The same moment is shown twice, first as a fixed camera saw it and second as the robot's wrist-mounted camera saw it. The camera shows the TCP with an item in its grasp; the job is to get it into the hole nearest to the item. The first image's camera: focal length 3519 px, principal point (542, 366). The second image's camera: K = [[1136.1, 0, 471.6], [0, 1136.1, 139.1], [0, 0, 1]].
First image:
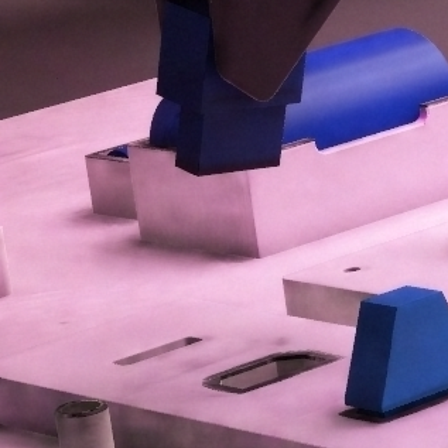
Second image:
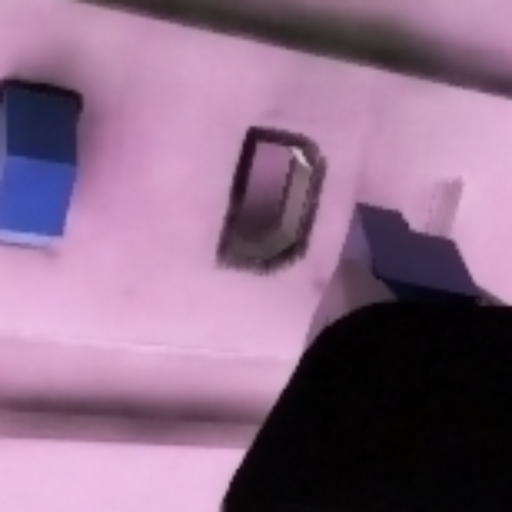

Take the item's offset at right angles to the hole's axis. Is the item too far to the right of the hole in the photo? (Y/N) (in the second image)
Y

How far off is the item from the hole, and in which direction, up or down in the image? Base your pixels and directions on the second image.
0.7 mm up

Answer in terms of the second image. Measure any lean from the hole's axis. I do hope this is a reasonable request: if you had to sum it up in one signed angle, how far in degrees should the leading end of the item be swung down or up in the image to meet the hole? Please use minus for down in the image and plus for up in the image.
-4°

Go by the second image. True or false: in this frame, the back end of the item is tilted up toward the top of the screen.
False

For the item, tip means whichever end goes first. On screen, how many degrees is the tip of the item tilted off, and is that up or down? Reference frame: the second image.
4°, up

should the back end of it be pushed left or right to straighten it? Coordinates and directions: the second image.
right

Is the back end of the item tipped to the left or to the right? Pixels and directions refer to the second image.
left
